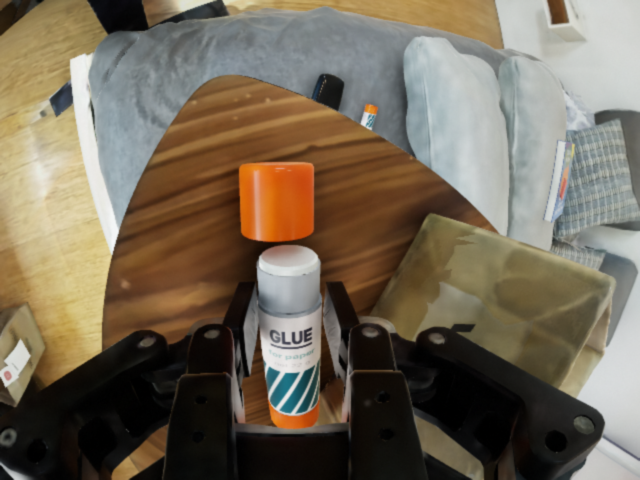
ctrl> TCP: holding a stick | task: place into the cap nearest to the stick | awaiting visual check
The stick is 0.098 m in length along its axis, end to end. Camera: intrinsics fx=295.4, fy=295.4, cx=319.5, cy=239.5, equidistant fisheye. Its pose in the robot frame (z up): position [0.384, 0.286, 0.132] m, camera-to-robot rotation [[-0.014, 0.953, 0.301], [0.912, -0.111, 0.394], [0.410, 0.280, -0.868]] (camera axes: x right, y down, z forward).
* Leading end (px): [288, 254]
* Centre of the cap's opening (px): [277, 230]
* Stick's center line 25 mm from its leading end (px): [289, 309]
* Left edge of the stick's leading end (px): [258, 255]
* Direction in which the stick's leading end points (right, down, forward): [0.02, -0.94, -0.35]
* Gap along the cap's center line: 8.7 mm
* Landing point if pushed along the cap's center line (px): [287, 232]
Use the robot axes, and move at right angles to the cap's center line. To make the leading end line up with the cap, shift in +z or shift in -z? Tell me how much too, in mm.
3.7 mm -z
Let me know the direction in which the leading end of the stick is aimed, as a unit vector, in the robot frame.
[-1.00, -0.02, 0.05]
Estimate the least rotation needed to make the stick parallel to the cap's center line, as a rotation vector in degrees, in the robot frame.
[0, -3, -1]
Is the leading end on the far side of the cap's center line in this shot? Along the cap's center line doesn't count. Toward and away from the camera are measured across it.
No
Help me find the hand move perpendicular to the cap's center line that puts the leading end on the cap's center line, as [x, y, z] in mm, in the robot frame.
[0.0, -2.8, -3.7]
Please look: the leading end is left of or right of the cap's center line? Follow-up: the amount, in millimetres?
3.8 mm right
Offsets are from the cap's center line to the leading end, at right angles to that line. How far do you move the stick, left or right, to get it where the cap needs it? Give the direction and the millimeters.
3.8 mm left
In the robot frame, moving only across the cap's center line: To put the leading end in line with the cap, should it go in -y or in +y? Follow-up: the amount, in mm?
2.8 mm -y
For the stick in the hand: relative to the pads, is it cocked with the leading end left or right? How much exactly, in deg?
1 deg left
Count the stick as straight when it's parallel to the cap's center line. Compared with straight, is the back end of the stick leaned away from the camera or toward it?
Away from the camera
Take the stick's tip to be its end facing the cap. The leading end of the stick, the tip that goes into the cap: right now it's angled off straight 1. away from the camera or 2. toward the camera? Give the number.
2
